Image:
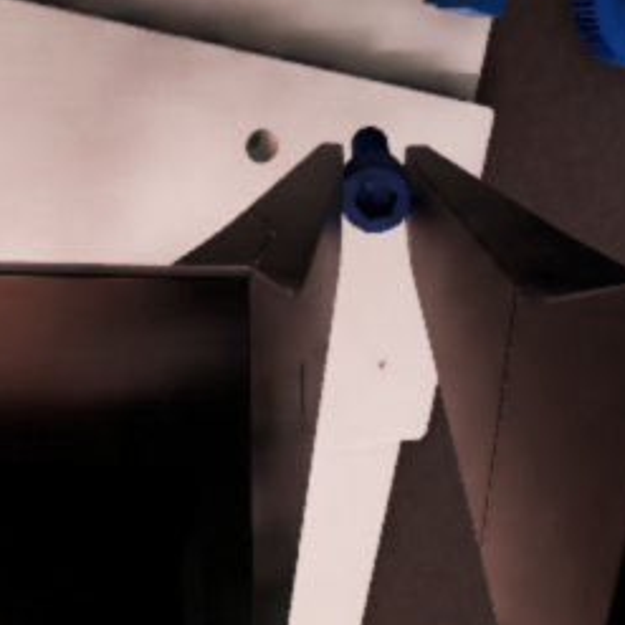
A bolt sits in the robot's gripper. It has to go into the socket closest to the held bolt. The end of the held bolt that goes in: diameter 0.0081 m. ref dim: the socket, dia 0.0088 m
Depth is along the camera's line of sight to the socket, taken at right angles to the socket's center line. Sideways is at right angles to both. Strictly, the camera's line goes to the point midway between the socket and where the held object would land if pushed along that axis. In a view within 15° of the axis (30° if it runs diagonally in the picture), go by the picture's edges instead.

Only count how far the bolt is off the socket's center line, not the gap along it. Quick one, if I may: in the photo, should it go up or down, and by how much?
Down, 12.5 mm

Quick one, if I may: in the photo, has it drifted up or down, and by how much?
Up, 12.5 mm

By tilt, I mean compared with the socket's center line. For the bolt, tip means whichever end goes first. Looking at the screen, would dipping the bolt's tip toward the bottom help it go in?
Yes

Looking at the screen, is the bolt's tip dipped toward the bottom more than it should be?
No

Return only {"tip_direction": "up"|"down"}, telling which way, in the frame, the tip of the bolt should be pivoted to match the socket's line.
{"tip_direction": "down"}

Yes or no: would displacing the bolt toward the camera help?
Yes

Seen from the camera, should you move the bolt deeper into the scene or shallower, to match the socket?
Shallower

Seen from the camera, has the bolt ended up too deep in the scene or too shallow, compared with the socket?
Too deep

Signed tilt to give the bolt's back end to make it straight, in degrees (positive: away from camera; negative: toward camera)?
+21°

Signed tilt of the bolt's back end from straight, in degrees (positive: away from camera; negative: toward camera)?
-21°
